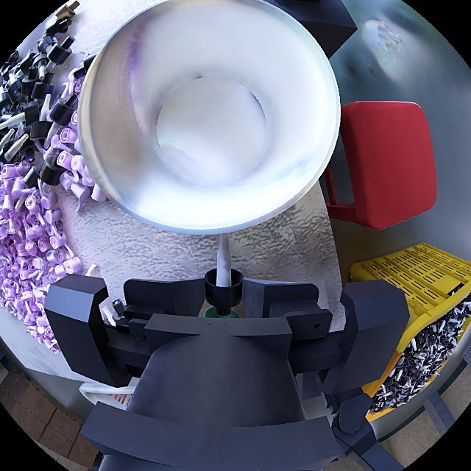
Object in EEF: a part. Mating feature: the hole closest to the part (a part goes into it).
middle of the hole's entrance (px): [222, 317]
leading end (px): [223, 310]
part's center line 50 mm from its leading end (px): [224, 259]
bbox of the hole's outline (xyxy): [205, 306, 240, 330]
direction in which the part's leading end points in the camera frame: [-0.04, 0.94, 0.33]
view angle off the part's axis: 49 degrees
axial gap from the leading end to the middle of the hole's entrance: 1.01 cm
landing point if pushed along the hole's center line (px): [221, 318]
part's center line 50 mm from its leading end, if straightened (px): [237, 260]
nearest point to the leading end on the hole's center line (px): [225, 309]
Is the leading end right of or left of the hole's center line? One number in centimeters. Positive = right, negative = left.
-0.11
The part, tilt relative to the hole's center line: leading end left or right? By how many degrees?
right, 12 degrees
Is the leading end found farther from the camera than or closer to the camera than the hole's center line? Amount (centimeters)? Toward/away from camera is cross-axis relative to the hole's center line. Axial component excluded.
closer, 0.21 cm
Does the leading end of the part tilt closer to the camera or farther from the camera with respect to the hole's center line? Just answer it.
farther
